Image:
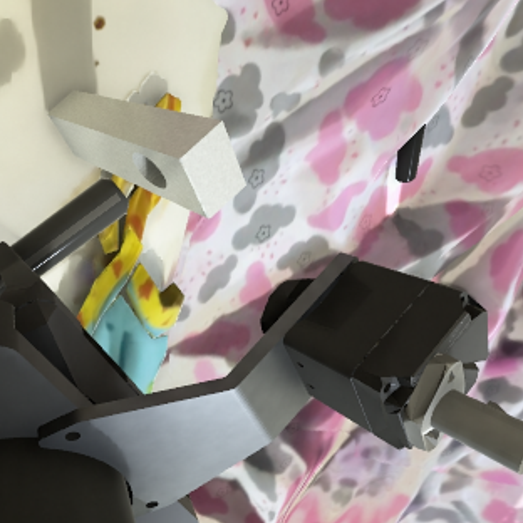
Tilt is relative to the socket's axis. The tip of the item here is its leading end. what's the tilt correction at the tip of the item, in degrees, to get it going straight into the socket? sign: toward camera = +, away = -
-8°
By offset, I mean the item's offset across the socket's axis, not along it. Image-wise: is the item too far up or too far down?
Too far up
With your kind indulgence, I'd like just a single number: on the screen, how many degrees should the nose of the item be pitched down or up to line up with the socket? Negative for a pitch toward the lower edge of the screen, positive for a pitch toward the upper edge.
+6°
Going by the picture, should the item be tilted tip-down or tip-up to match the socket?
tip-up
